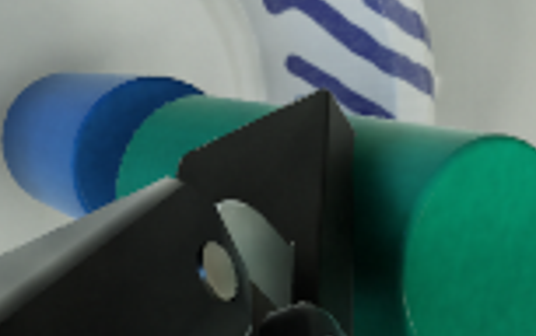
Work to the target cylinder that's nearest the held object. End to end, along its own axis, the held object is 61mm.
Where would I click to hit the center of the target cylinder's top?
x=159, y=164
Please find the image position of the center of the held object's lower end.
x=194, y=187
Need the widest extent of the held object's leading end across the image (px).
185 px
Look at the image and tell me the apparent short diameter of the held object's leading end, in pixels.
152 px
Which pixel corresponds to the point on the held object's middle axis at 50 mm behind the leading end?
x=426, y=244
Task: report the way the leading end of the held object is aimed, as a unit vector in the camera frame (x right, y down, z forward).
[-0.61, -0.17, 0.78]
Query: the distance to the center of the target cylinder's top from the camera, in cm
19.2 cm
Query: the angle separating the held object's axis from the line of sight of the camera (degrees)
34.5 degrees
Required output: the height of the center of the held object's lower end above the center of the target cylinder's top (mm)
18 mm
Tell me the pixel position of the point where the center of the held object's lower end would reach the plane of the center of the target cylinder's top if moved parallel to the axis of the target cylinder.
x=157, y=176
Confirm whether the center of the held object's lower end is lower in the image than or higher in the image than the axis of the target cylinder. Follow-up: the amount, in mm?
lower, 2 mm
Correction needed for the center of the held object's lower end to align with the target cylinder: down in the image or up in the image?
up
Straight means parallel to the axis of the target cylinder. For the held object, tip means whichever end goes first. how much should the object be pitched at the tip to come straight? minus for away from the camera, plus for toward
-13.1°
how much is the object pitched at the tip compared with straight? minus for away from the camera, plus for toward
+13.1°
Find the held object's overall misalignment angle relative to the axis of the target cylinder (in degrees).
13.2 degrees
